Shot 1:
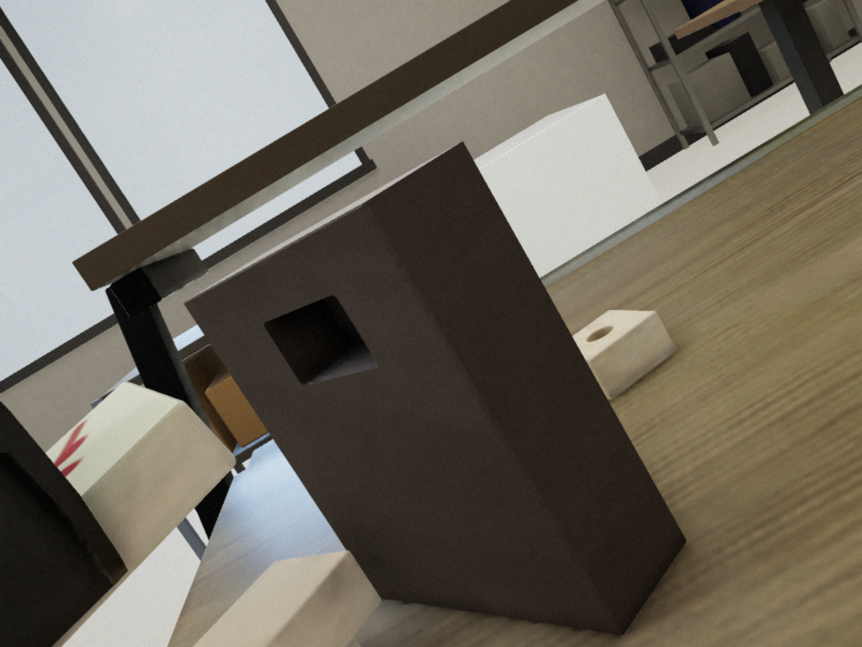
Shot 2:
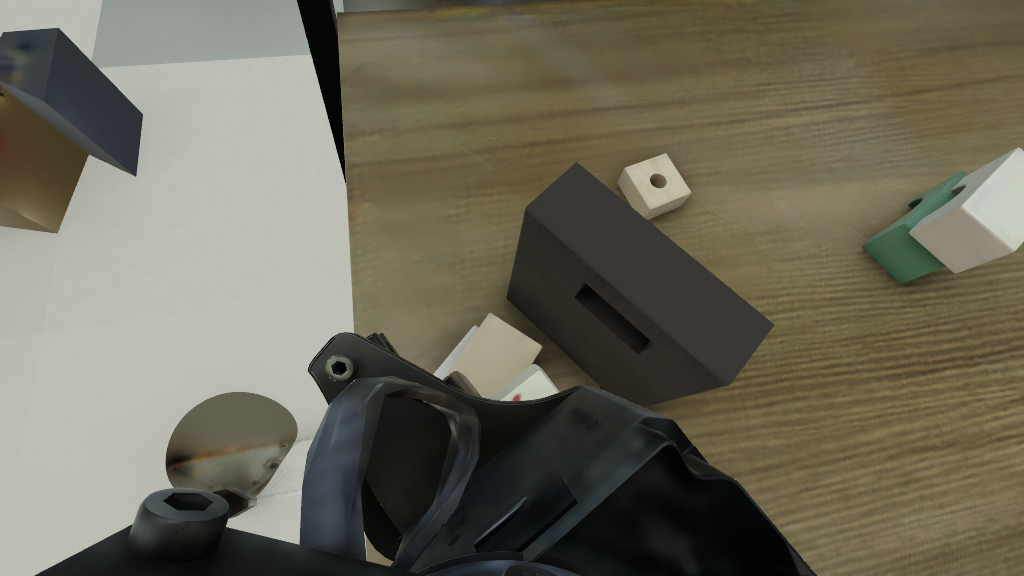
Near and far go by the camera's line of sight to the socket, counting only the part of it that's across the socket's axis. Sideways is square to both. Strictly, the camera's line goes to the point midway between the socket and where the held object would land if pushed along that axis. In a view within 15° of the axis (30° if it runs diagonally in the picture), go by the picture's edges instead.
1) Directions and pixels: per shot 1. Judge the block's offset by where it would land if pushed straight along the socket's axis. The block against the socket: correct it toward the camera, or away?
away
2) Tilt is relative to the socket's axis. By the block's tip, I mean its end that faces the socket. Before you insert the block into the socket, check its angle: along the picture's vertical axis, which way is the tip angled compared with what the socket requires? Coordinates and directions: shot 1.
Up
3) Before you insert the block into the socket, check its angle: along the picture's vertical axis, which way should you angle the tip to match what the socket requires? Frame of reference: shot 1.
Down
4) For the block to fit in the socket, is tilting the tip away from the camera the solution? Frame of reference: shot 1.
Yes
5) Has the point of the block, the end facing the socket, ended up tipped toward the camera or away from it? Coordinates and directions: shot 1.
Toward the camera
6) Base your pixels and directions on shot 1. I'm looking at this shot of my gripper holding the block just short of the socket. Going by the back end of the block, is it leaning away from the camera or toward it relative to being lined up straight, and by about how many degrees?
Away from the camera, 8°
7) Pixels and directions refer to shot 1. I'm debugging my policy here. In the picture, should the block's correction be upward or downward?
Downward
